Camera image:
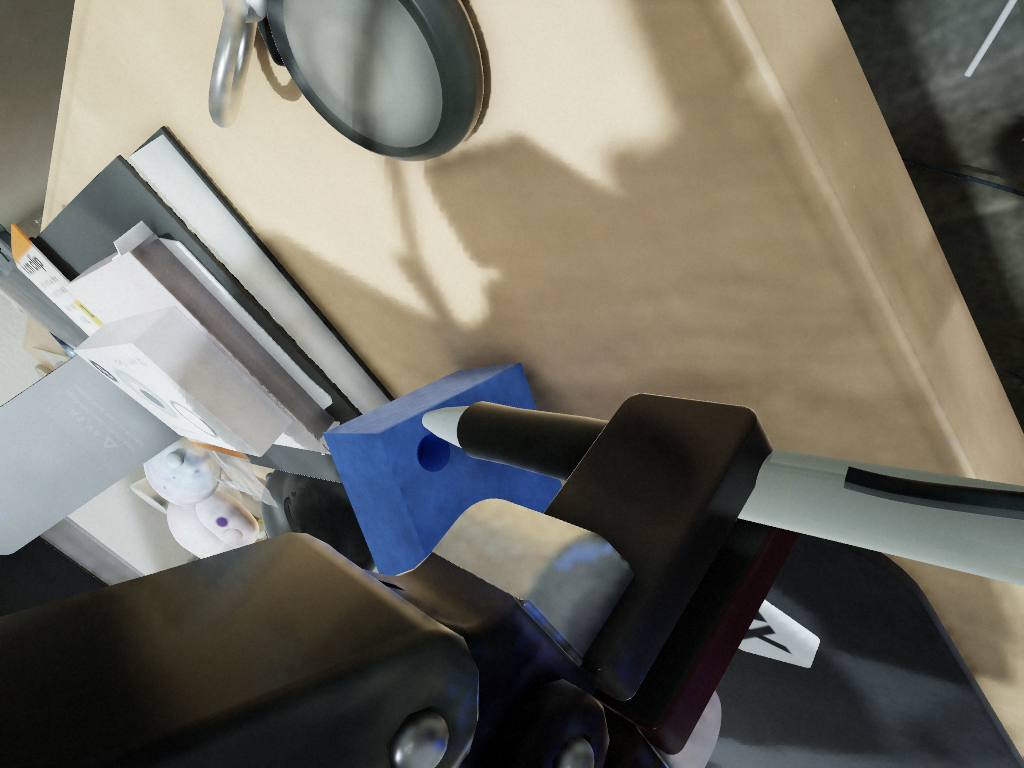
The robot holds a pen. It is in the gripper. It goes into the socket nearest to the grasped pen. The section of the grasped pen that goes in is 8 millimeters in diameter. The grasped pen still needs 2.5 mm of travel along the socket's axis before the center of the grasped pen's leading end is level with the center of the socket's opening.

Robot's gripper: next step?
Tilt the pen's tail end 7° toward the top of the picture and 3° nearer to the camera, pivoting on its leading end. Move the pen 7.1 mm toward the bottom of the picture and 3.1 mm further from the camera. Then guide it straight in.
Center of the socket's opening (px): [434, 452]
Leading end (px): [428, 420]
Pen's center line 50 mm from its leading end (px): [604, 453]
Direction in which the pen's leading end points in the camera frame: [-0.66, -0.07, 0.75]
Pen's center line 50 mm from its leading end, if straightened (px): [596, 415]
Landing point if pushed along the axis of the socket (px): [422, 420]
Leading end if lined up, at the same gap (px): [440, 452]
